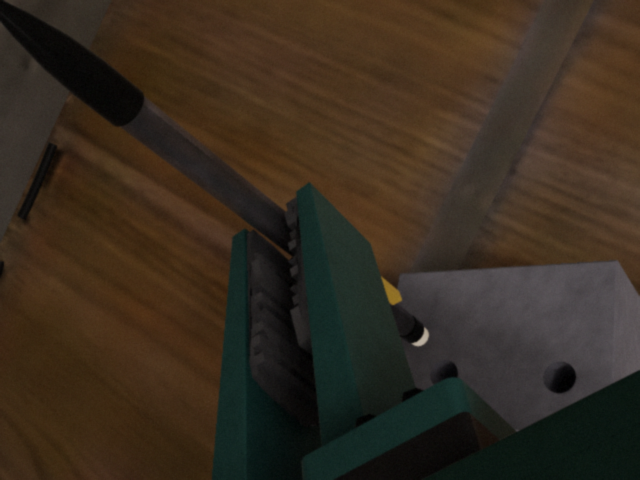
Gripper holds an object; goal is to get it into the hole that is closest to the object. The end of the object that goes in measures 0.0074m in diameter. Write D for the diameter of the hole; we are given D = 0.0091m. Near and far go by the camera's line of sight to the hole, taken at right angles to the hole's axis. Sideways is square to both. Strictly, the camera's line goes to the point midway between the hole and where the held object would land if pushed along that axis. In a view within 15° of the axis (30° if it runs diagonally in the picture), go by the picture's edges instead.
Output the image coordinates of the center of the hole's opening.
(443, 374)
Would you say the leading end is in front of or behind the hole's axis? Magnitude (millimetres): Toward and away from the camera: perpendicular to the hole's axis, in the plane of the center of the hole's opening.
Behind, 8 mm
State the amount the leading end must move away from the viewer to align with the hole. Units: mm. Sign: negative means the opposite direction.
-8
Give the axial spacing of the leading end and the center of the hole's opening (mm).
10 mm
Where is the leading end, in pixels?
(420, 337)
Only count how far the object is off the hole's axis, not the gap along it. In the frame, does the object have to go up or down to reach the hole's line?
It has to go down in the frame.
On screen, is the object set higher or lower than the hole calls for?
higher
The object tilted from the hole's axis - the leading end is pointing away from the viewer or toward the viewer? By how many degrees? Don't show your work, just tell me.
Toward, 1 degree
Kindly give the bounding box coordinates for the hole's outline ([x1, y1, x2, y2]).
[430, 360, 457, 388]
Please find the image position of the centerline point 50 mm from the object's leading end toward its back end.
(332, 268)
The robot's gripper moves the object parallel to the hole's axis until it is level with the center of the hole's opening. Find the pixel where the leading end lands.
(434, 348)
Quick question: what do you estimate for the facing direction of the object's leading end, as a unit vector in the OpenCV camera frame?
[0.55, 0.45, 0.71]
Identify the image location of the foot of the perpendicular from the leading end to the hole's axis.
(429, 364)
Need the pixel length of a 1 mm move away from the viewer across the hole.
2.9
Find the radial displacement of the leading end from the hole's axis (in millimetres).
9 mm
